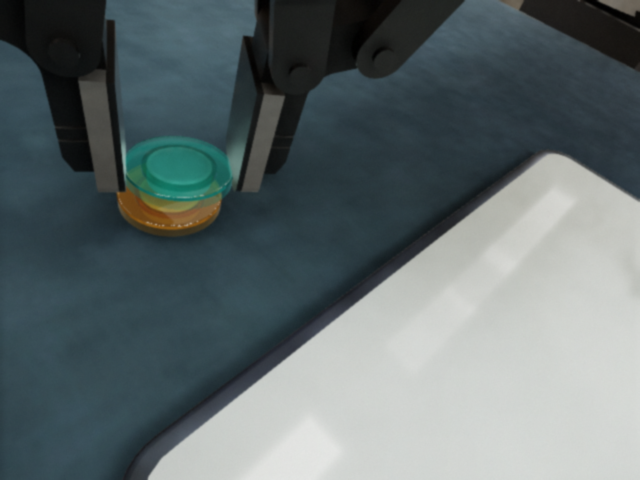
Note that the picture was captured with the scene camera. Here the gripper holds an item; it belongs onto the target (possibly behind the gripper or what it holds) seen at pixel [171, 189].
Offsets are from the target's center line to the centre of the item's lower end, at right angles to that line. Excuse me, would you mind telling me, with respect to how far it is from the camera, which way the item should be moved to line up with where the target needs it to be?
Farther from the camera
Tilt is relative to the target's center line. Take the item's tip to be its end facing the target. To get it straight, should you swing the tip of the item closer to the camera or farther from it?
farther
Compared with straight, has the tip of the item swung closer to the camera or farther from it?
closer
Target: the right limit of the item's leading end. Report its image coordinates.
[231, 182]
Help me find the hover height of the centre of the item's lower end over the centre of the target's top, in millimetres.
5.2
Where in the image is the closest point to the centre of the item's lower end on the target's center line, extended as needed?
[171, 175]
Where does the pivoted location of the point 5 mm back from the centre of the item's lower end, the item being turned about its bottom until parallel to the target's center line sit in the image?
[179, 166]
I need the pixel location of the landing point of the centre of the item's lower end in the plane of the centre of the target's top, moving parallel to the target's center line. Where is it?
[179, 193]
